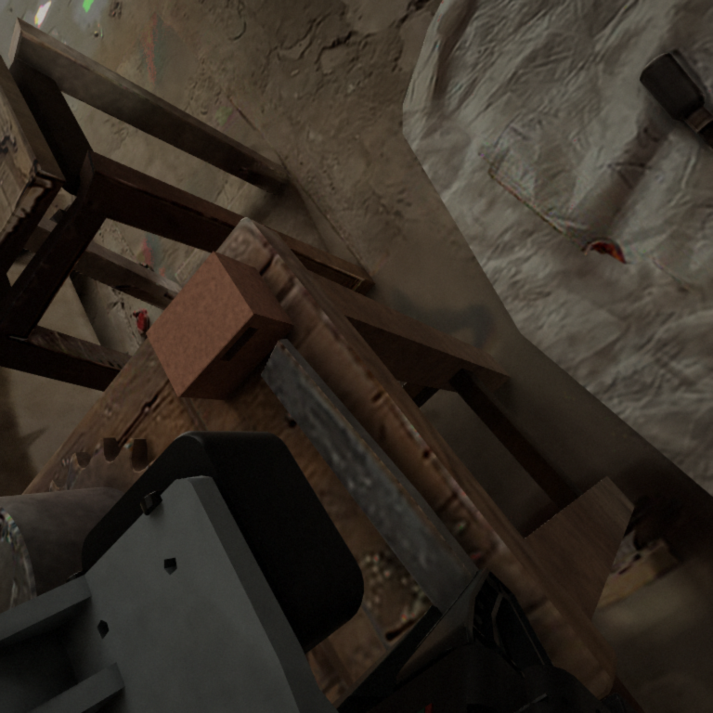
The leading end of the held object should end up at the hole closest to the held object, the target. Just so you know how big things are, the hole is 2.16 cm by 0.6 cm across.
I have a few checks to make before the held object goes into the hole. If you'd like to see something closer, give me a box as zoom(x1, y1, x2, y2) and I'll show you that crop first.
zoom(180, 210, 430, 460)
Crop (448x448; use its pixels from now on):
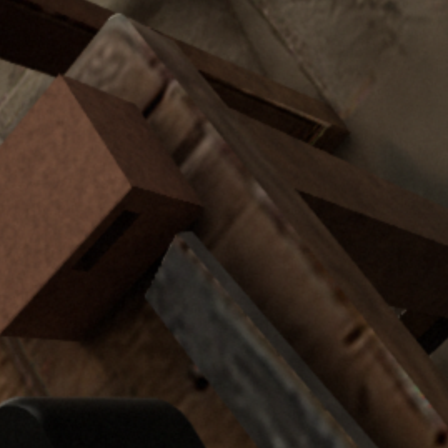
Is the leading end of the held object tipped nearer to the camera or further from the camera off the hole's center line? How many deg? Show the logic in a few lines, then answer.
Leading end at (166, 261)
50 mm back along its center line: (290, 417)
If it were straight, that would be at (271, 429)
The difference has a component of 1.7 px further from the camera
At about 1.43 px/mm, that's 1.7 / 1.43 = 1.2 mm
Its tail end leans asin(1.2 / 50) = 1° that way, so its leading end points nearer to the camera
Answer: 1 degree nearer
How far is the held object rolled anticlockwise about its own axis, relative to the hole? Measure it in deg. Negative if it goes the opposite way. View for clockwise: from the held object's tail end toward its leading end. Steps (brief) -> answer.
Across its leading end, its midline runs from (149, 289) to (184, 232)
Matched to the hole, that would run from (142, 289) to (190, 232)
So it's rolled about 14° anticlockwise
Answer: 14
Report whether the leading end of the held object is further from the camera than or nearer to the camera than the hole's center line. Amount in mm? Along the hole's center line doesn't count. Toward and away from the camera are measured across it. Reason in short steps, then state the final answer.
Leading end at (166, 261), hole at (105, 241)
Gap along the axis ≈ 14.5 mm
Pushed straight in, it lands at (139, 218)
Its miss has a component of 3.1 px nearer to the camera
Scale that way ≈ 2.22 px/mm
Offset = 3.1 / 2.22 = 1.4 mm
Answer: 1.4 mm nearer
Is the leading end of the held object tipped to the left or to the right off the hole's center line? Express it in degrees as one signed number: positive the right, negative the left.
-6
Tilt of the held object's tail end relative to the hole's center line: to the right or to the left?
Right
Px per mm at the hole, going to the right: 4.1
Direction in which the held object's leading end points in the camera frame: [-0.61, -0.69, 0.38]
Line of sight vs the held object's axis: 62 degrees
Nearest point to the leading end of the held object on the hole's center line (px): (132, 285)
